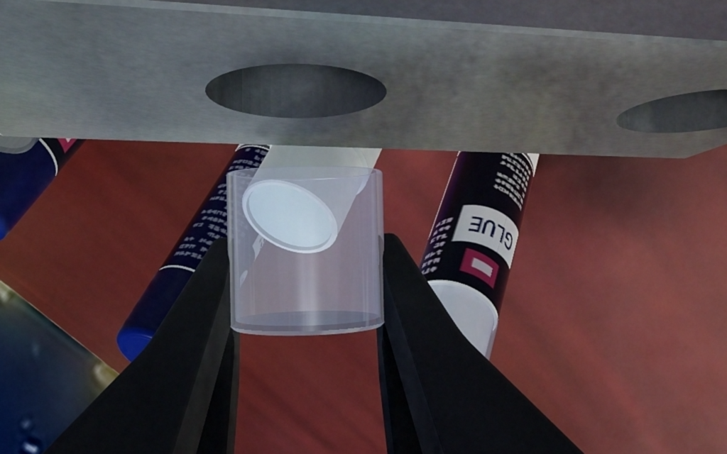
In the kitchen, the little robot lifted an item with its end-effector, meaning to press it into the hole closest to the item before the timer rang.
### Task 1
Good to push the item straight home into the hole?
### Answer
No. Tilt the item's tail end 6 deg toward the camera, pivoting on its leading end. Move the item 1.1 mm left and 15.4 mm toward the camera. Then push it straight in.
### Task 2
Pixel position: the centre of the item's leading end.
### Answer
x=304, y=173
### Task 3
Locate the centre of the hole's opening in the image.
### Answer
x=296, y=94
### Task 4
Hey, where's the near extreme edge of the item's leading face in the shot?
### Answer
x=305, y=165
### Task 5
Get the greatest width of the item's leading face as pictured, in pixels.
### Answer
156 px
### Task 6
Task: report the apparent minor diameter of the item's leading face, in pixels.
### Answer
13 px
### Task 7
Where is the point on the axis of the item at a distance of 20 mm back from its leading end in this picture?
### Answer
x=307, y=296
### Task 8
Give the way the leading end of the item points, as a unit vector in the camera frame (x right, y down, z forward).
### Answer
[-0.02, -1.00, 0.01]
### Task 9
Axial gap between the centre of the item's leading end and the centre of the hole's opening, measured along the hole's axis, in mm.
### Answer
8.4 mm
